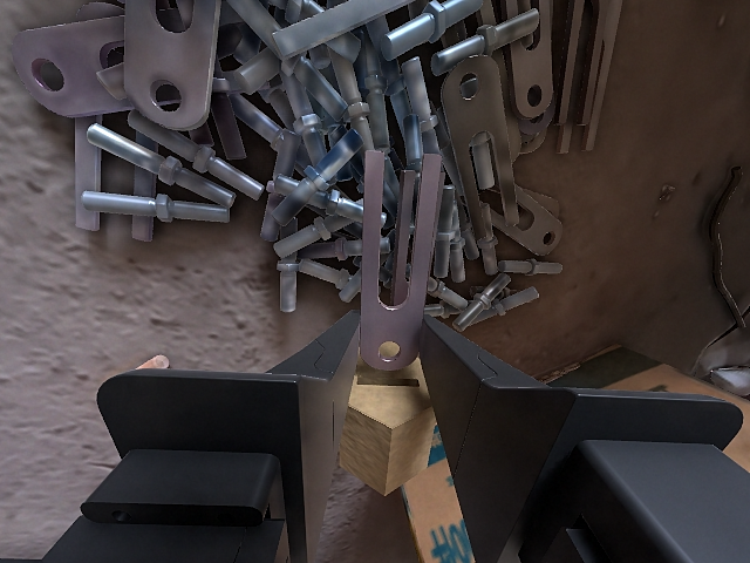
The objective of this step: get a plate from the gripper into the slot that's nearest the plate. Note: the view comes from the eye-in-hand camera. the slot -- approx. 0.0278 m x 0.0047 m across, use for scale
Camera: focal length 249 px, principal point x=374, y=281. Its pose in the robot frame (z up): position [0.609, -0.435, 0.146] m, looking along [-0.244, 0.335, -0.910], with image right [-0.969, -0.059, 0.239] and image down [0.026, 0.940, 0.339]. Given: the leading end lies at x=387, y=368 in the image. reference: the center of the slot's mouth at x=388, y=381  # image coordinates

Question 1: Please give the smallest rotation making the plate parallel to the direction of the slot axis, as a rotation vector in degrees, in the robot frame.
[-2, 0, 0]

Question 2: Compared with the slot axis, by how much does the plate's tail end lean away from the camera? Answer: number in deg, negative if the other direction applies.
2

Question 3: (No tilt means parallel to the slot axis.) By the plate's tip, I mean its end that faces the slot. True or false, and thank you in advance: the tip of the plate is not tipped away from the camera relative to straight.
True

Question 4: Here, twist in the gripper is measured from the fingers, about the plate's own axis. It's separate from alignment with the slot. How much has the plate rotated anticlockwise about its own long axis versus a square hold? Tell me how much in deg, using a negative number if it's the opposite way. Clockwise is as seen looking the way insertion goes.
0

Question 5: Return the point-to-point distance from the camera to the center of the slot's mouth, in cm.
12.0 cm

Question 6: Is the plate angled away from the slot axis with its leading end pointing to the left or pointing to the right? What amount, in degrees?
right, 1°

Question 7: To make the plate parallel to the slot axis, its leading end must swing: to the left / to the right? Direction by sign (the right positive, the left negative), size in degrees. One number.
-1

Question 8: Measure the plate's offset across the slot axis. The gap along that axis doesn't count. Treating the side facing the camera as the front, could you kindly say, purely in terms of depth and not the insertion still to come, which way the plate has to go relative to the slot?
Toward the front

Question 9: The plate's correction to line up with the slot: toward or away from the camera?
Toward

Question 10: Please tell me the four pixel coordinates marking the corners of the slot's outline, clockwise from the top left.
x=357, y=377, x=418, y=379, x=419, y=386, x=356, y=384

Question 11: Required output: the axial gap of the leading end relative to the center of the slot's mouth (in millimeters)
5.4 mm

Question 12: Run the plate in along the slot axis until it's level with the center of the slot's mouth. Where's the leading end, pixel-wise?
x=386, y=378

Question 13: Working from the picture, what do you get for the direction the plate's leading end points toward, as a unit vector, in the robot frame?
[0.00, 1.00, 0.04]

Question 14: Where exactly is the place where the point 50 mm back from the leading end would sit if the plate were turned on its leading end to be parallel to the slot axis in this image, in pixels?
x=397, y=260

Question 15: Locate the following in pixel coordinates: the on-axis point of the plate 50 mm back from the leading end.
x=395, y=259

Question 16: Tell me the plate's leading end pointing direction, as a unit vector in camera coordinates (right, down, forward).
[-0.05, 0.95, 0.30]

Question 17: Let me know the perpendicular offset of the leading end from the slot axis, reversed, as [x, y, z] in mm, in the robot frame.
[0.0, 0.0, 2.0]
